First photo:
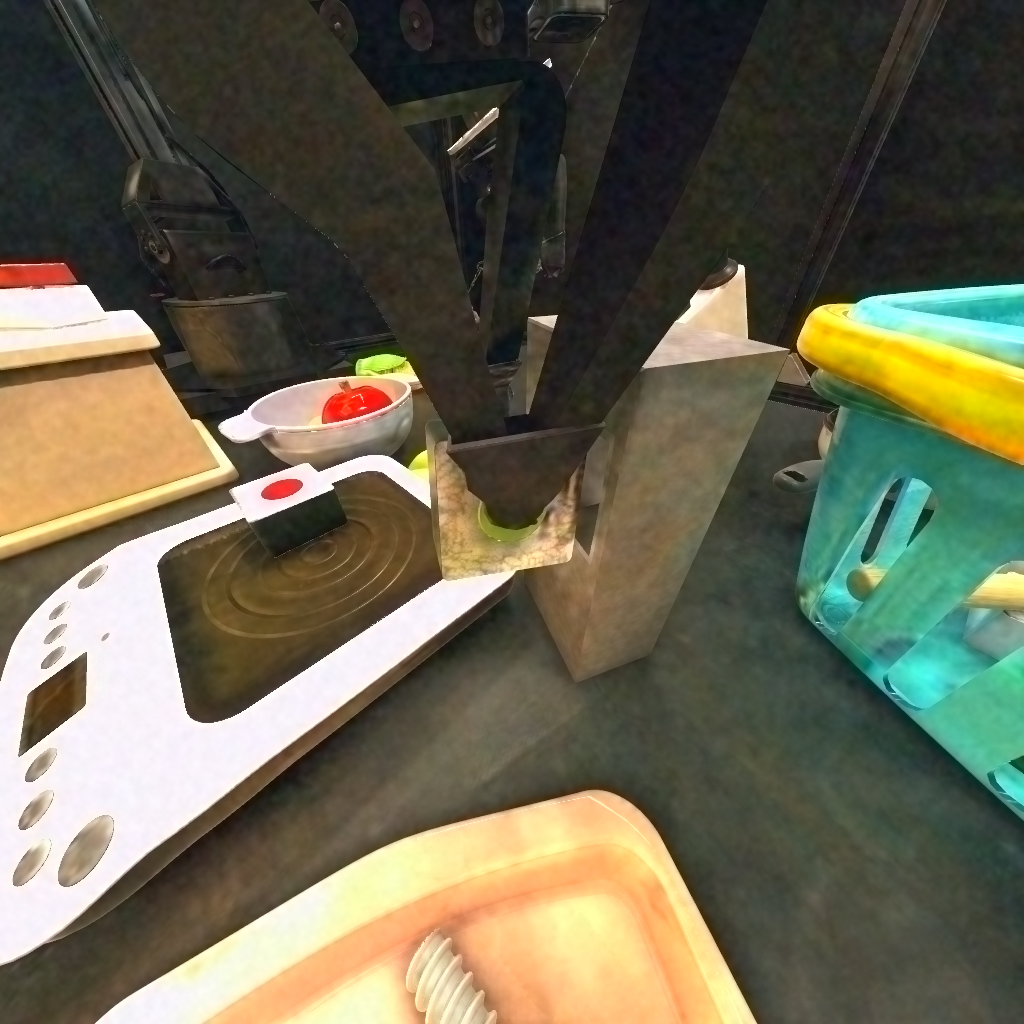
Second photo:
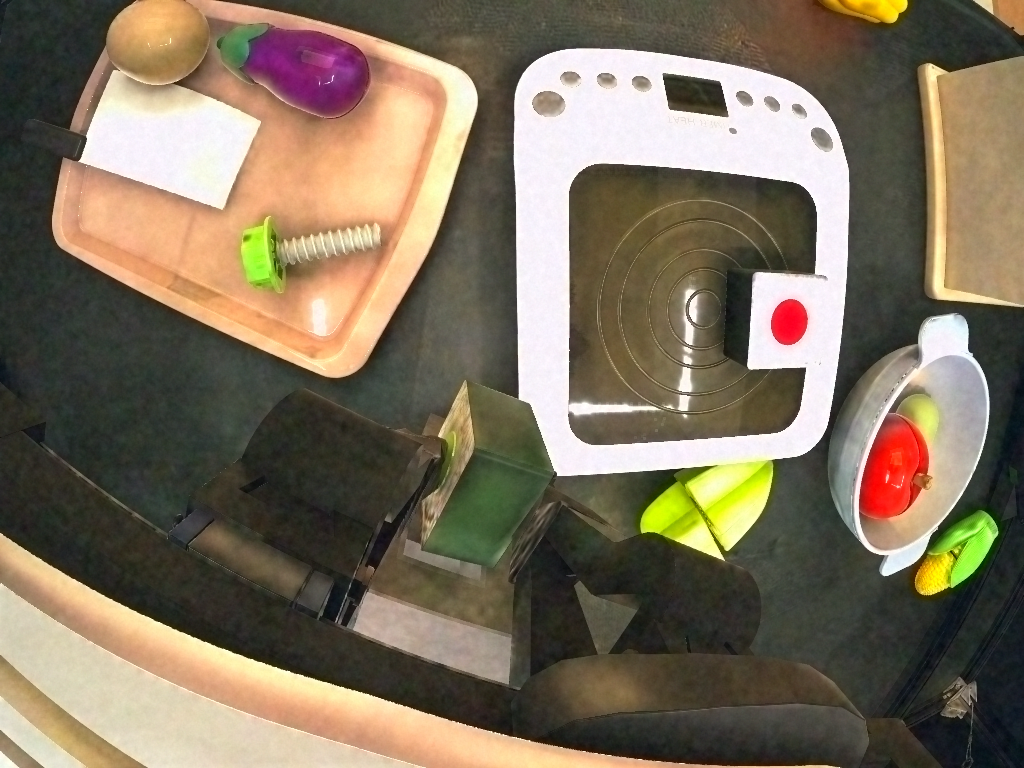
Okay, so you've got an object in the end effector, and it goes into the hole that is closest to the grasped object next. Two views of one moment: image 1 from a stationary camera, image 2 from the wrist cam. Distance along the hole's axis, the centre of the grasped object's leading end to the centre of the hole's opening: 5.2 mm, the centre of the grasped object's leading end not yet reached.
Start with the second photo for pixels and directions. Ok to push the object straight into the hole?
Not yet. Swing the object's back end 3° left and 6° away from the camera, pivoting on its leading end. Twist it 10° clockwise, as seen from its back end. Then push it straight in.
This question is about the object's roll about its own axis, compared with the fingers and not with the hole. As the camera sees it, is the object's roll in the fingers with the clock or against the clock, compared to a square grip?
against the clock
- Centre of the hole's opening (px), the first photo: (578,485)
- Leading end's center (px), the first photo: (562,488)
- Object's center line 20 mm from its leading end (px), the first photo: (496,494)
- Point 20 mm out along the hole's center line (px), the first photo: (515,499)
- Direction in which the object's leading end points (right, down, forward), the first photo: [0.95, -0.10, 0.29]
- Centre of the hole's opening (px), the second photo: (447,530)
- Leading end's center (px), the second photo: (453,518)
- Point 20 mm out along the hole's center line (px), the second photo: (471,478)
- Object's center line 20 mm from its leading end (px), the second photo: (480,469)
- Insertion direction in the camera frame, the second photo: [-0.40, 0.88, 0.24]
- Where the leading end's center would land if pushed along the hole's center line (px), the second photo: (447,531)
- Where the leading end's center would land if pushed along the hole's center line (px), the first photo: (578,485)
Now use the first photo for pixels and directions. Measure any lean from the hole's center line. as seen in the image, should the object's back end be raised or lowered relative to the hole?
it should be lowered.
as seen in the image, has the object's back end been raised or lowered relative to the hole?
it's been raised.
